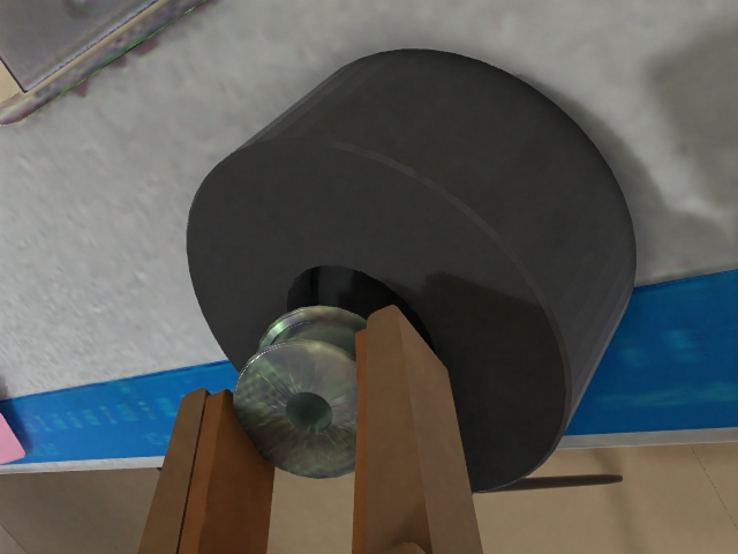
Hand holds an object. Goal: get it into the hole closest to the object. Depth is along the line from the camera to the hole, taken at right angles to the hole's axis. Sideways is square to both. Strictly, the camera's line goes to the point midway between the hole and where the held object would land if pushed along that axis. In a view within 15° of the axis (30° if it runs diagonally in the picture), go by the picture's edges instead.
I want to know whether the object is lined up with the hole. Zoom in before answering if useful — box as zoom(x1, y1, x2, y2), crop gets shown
zoom(230, 200, 510, 480)
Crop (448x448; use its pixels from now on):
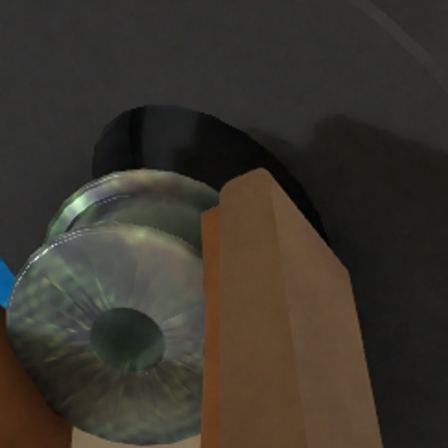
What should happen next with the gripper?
Tilt the object's rear end 8 degrees to the left and 23 degrees away from the viewer, pivoting on its leading end. Then slide it straight in.
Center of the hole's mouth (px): (206, 218)
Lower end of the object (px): (156, 274)
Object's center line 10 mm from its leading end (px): (129, 336)
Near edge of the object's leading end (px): (217, 189)
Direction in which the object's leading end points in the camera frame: [0.18, -0.40, 0.90]
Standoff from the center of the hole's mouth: 9 mm
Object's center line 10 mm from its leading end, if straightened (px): (93, 351)
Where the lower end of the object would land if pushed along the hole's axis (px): (207, 213)
